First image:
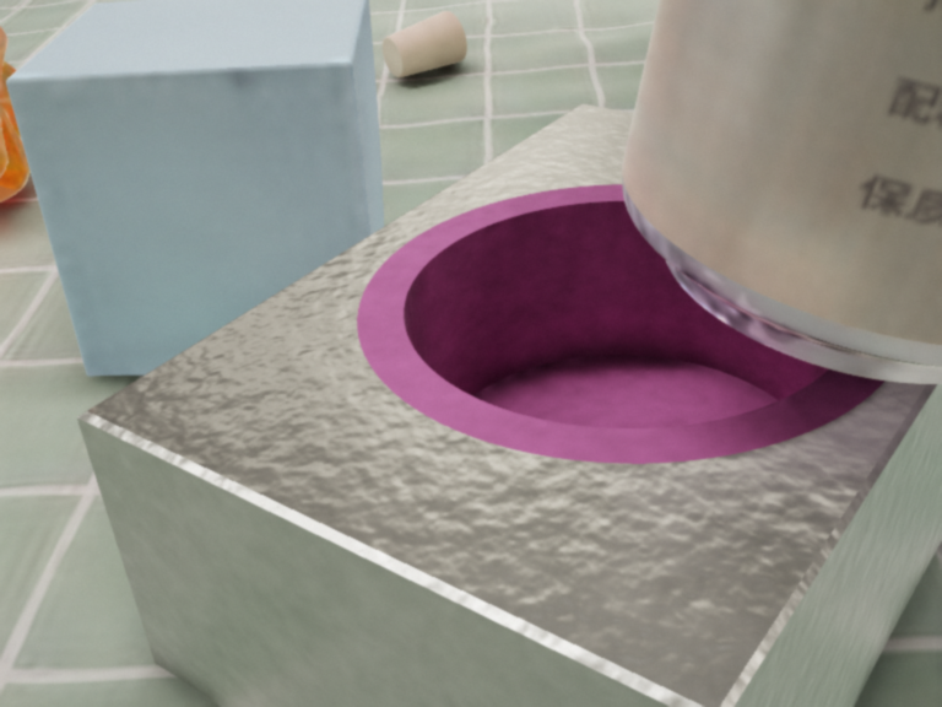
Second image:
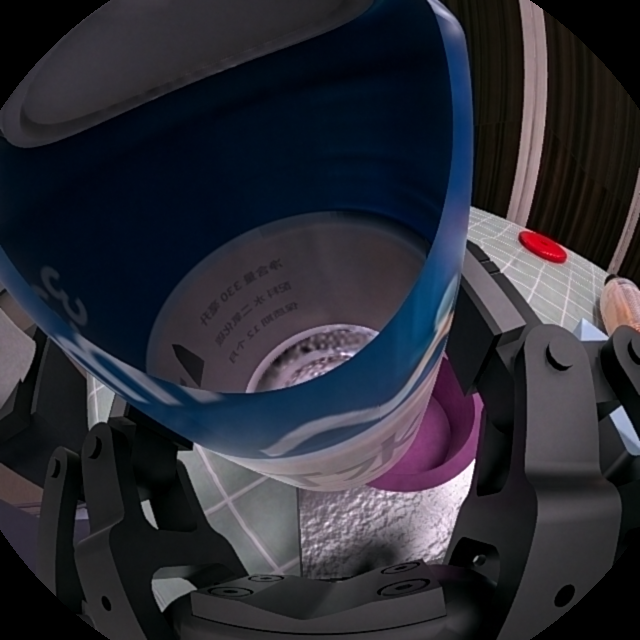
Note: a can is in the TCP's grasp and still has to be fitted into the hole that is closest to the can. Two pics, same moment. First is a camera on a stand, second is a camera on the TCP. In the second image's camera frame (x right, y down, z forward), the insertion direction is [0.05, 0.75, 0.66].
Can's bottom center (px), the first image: (838,280)
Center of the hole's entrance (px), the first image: (623,295)
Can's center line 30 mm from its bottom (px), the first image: (915,70)
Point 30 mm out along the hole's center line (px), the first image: (625,107)
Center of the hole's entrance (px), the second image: (403,398)
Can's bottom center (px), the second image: (333,408)
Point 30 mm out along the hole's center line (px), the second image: (418,352)
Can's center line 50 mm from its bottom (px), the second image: (294,323)
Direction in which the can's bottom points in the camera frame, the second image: [0.22, 0.65, 0.73]
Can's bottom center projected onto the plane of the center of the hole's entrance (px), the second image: (333,418)
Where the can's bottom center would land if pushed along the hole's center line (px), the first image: (831,332)
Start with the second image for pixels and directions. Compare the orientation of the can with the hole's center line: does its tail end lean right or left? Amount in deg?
Left, 7.3°
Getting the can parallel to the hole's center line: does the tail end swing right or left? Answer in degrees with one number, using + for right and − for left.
7.3
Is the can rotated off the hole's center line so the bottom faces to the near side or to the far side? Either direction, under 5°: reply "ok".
Far side
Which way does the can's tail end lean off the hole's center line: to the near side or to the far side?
Near side
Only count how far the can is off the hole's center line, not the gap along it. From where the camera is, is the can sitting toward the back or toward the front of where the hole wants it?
front
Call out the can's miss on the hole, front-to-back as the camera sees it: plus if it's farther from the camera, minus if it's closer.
-15.4 mm
